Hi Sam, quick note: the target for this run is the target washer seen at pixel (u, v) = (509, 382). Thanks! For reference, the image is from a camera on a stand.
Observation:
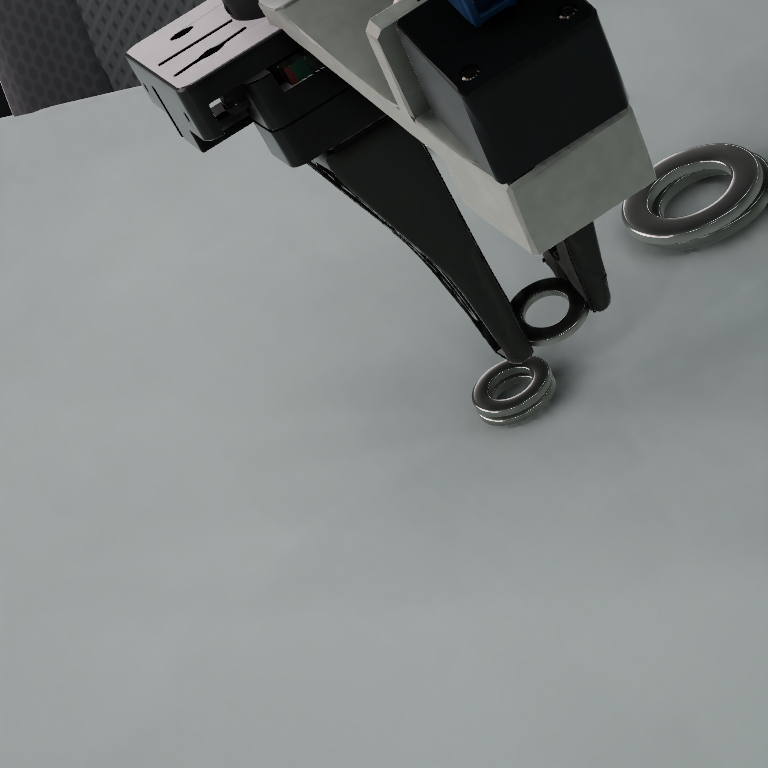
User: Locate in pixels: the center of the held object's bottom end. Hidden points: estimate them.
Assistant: [548, 314]
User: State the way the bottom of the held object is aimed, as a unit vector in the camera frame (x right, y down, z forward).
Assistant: [0.33, 0.64, 0.70]
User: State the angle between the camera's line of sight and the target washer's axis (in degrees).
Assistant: 56°
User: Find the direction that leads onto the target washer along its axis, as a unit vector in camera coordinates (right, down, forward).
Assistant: [0.40, 0.74, 0.55]
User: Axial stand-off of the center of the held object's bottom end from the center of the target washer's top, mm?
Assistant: 16.3 mm
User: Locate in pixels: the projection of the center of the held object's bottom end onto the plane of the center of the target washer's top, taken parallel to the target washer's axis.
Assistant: [574, 367]
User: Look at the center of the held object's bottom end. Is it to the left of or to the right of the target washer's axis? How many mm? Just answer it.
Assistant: Right, 14.9 mm
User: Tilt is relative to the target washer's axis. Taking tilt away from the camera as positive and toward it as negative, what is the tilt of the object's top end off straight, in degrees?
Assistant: -11°
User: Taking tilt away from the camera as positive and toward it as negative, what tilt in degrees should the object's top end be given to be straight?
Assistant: +11°
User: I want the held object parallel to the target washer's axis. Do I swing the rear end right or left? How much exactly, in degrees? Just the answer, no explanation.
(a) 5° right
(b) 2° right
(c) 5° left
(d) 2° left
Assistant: d
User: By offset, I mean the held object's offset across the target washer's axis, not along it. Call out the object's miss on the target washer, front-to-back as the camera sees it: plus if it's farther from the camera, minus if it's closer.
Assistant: -6.2 mm
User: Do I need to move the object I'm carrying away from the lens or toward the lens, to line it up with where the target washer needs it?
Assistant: I need to move it away from the lens.
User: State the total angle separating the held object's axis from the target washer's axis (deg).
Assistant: 11°
